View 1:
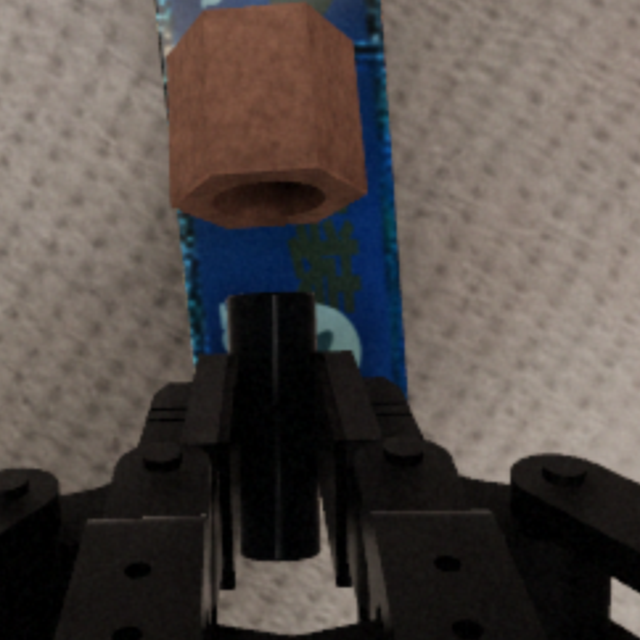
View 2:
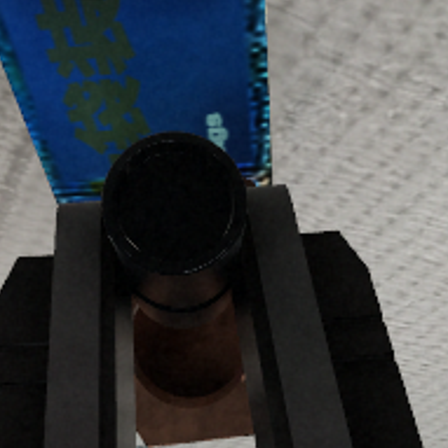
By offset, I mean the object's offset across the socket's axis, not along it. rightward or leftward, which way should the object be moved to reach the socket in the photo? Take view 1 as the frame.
rightward
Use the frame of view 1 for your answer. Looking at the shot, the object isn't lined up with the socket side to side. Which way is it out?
Left
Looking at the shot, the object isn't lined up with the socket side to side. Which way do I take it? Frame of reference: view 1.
Right
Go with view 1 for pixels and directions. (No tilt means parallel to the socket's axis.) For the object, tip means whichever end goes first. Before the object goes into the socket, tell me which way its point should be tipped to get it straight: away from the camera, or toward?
Away
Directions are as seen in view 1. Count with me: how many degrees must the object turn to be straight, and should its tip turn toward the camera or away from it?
8.8 degrees, away from the camera.
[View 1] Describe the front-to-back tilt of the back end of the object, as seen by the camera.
Leaning away from the camera
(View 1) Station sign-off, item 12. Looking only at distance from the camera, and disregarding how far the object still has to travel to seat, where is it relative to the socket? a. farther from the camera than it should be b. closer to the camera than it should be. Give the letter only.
a
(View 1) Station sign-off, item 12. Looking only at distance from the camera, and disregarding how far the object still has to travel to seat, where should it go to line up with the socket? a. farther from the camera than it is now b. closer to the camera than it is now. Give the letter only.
b
